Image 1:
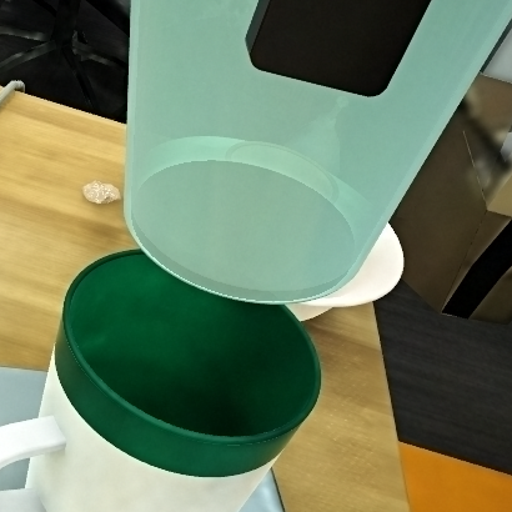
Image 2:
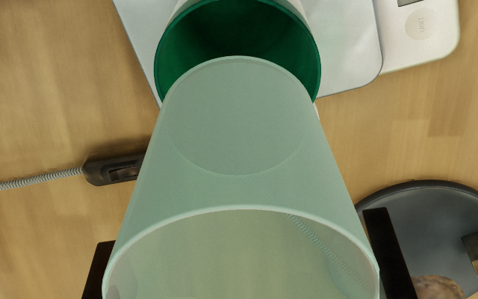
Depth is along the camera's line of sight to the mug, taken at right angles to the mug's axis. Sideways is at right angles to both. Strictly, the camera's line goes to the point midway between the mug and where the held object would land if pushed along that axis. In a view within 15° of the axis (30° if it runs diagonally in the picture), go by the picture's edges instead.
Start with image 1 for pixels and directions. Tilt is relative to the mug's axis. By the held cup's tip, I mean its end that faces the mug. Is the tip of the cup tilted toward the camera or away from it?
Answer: away

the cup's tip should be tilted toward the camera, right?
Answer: yes

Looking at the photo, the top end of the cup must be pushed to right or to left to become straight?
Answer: right
